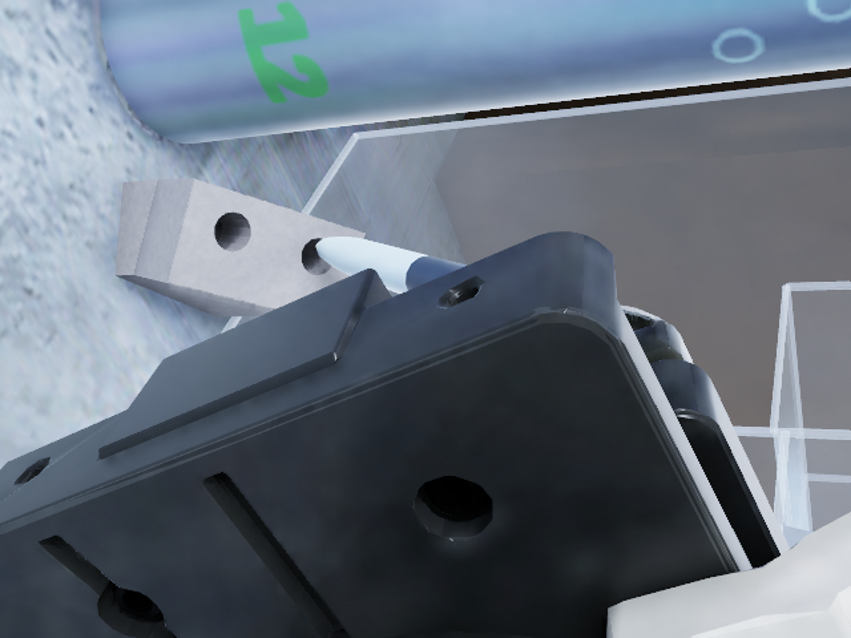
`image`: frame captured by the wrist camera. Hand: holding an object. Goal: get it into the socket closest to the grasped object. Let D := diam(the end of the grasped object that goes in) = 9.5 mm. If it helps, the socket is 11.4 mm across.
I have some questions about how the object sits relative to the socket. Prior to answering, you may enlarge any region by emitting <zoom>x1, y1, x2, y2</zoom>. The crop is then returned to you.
<zoom>270, 140, 420, 290</zoom>
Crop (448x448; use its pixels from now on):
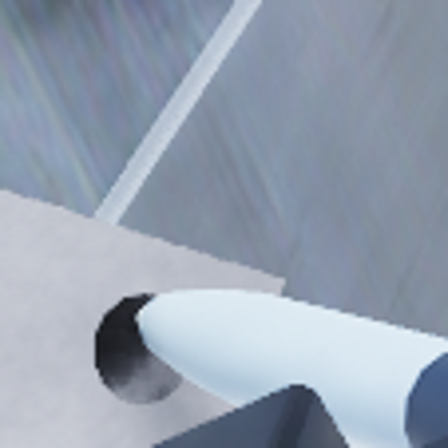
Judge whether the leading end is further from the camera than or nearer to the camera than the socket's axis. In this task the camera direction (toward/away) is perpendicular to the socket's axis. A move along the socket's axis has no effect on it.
nearer
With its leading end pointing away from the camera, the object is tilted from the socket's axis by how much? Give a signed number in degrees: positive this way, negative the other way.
8.3
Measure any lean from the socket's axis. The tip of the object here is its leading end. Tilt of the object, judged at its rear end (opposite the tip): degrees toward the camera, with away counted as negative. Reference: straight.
8.3°
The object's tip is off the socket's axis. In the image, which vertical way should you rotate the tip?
Down
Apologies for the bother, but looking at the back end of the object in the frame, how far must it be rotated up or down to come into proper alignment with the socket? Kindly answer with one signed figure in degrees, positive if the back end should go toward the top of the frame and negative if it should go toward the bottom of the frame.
+3.6°
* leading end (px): (148, 318)
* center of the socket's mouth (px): (143, 349)
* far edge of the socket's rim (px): (192, 355)
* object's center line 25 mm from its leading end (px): (240, 345)
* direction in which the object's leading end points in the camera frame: [-0.43, -0.17, 0.89]
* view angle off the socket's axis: 28.2 degrees
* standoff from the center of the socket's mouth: 7.4 mm
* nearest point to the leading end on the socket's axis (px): (178, 354)
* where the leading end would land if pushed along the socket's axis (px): (114, 314)
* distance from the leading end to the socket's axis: 4.9 mm
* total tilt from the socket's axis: 9.0 degrees
